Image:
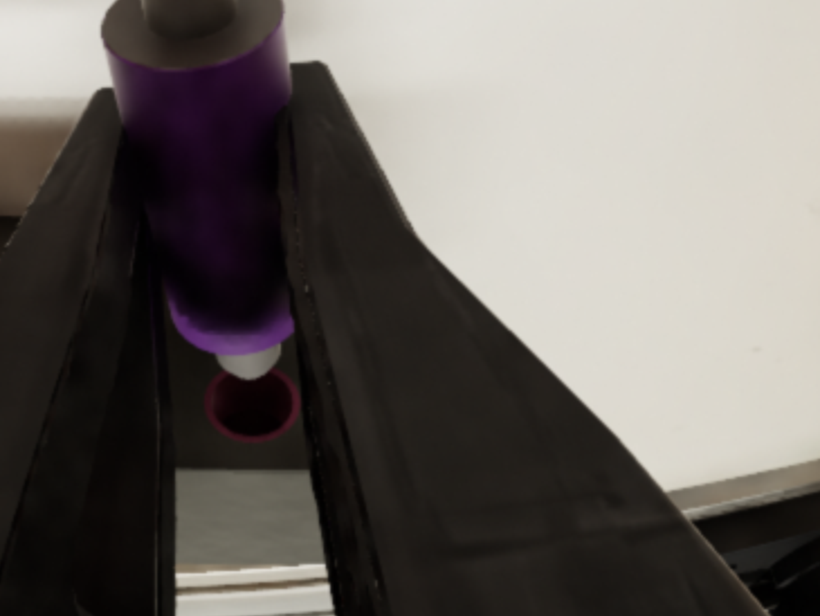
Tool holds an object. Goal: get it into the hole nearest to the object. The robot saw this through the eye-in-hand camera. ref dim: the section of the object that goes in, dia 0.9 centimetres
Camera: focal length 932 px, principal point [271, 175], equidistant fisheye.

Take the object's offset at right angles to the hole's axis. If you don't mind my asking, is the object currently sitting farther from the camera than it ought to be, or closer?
farther
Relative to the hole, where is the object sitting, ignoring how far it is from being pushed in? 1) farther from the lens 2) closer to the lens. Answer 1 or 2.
1
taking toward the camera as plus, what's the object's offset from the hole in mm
-3 mm
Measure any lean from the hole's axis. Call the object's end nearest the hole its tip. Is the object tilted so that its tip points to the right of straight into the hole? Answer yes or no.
yes
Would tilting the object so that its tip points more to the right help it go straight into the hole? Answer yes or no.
no
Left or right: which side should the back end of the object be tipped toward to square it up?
Right
